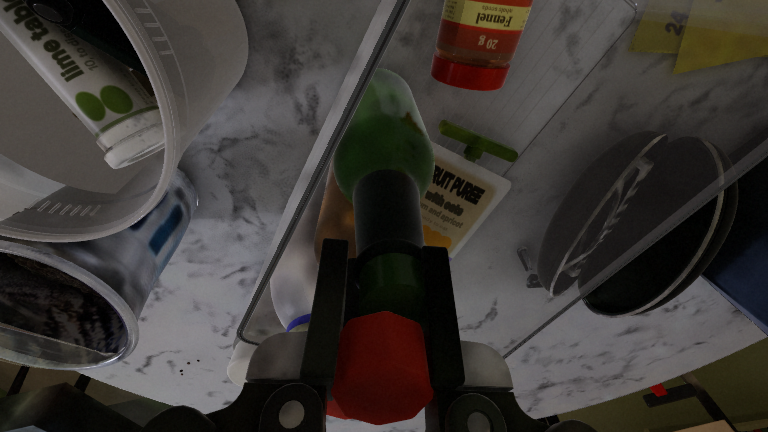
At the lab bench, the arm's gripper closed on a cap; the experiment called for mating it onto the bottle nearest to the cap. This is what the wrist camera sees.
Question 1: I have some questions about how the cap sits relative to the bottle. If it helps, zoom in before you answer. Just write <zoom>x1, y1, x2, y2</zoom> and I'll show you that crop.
<zoom>260, 220, 470, 430</zoom>
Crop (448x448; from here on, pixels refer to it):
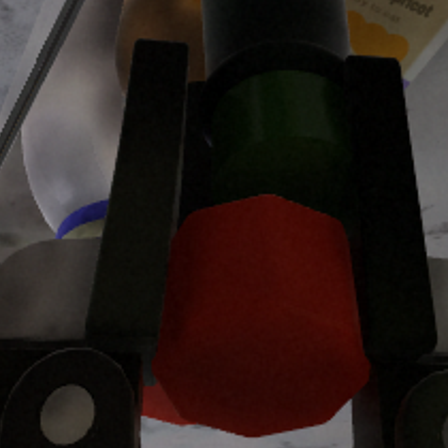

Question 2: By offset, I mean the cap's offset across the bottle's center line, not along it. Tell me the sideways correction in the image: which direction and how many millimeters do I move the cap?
Right, 5 mm

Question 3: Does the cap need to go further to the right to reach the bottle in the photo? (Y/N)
Y

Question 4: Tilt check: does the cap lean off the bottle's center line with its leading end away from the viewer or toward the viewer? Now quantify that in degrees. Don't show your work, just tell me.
6.4° away

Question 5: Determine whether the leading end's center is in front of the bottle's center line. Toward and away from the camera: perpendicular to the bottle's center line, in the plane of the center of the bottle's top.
no

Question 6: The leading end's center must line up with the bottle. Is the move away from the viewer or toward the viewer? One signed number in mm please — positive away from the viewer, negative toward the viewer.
-5
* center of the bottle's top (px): [290, 191]
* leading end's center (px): [258, 265]
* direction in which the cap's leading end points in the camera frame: [-0.03, -0.48, 0.87]
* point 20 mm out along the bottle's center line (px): [302, 344]
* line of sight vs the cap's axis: 50.0°
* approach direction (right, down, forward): [-0.04, -0.58, 0.81]
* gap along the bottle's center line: 7 mm
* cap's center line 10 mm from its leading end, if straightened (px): [260, 345]
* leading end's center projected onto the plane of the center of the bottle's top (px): [256, 217]
